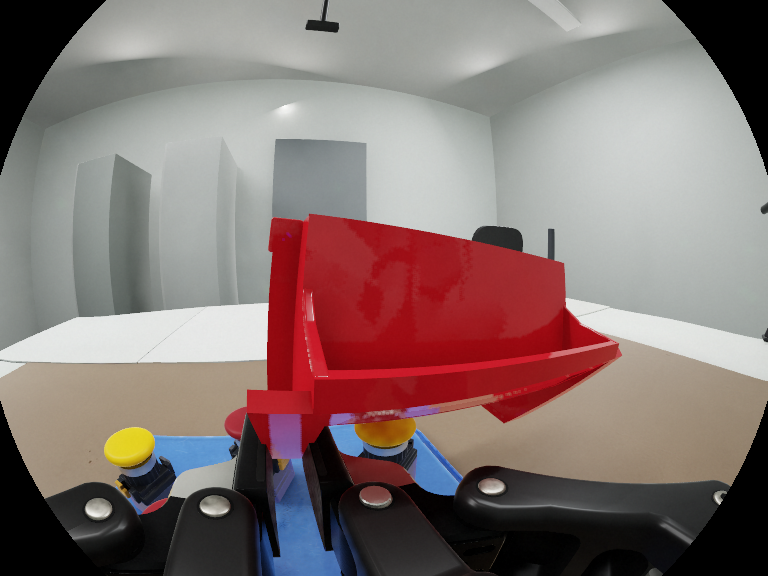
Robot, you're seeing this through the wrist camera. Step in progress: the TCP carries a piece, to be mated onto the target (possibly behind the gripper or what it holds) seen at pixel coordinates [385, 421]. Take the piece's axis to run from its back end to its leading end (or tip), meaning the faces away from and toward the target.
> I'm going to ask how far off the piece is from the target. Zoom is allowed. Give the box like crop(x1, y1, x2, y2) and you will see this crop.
crop(130, 130, 550, 550)
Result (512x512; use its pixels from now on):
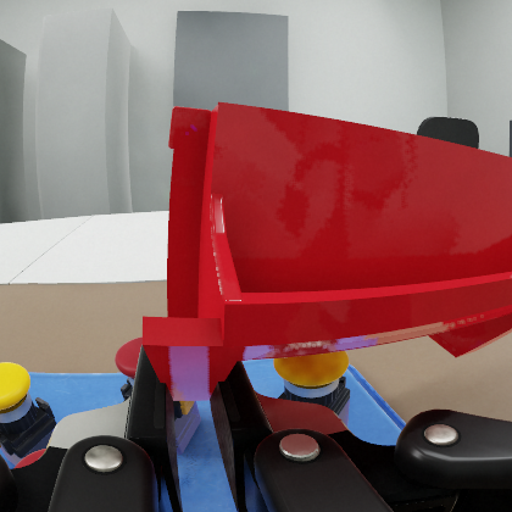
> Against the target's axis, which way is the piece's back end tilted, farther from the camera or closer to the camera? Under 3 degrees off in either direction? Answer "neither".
neither
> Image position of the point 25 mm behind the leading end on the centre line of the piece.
(294, 243)
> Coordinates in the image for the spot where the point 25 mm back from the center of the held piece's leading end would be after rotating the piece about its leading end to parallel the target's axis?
(287, 242)
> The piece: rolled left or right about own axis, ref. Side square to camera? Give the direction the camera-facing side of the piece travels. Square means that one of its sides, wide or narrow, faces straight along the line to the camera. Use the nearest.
right
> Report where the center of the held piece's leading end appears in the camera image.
(289, 291)
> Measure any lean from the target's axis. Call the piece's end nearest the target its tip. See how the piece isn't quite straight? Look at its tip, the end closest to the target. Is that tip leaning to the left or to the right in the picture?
Left
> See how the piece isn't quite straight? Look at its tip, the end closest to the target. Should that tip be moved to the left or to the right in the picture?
Right
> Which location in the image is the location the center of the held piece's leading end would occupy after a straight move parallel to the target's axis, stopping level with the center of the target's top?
(291, 354)
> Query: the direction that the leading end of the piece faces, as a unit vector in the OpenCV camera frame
[-0.13, 0.98, 0.13]
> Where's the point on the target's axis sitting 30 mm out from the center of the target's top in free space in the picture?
(310, 305)
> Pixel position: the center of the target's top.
(311, 354)
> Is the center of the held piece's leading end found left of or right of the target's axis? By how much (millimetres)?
10 mm left
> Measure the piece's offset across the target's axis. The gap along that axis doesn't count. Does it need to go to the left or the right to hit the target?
right
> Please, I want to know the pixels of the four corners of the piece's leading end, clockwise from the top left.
(175, 242), (332, 247), (477, 353), (169, 403)
